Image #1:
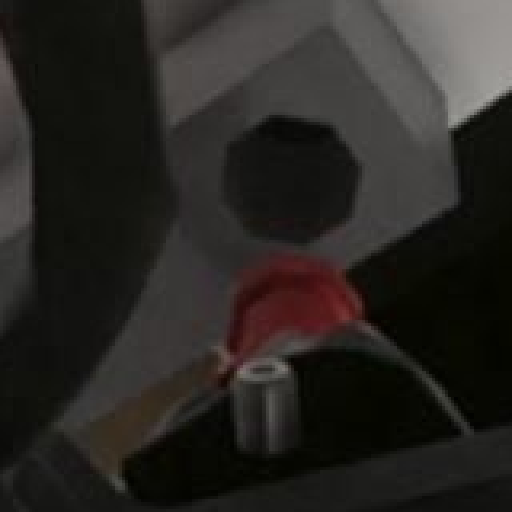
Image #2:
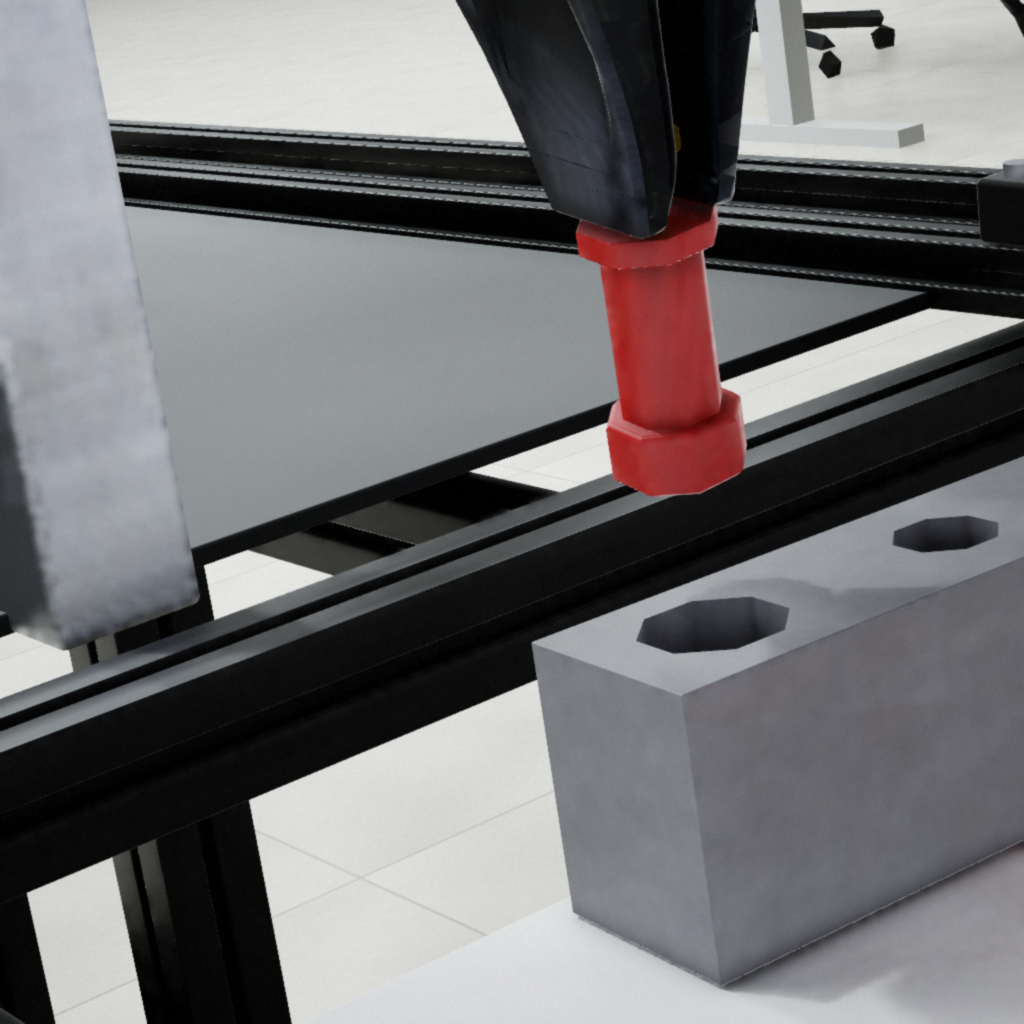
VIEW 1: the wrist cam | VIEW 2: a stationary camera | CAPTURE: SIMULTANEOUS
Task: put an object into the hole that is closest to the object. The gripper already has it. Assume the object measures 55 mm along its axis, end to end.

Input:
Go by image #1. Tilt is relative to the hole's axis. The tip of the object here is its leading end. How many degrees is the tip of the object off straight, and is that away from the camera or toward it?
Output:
10.6°, away from the camera
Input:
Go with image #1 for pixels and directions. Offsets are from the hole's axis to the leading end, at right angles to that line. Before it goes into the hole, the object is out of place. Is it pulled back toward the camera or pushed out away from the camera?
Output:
Pushed out
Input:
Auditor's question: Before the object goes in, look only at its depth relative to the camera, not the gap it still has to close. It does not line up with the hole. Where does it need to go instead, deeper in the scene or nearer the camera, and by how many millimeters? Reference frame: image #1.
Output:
Nearer the camera, 12 mm
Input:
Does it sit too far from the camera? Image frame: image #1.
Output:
Yes.
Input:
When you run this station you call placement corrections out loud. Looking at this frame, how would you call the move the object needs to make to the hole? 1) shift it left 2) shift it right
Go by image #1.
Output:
1
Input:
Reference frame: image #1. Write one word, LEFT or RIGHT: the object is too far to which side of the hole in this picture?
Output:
RIGHT
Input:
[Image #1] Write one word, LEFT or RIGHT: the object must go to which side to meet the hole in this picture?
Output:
LEFT
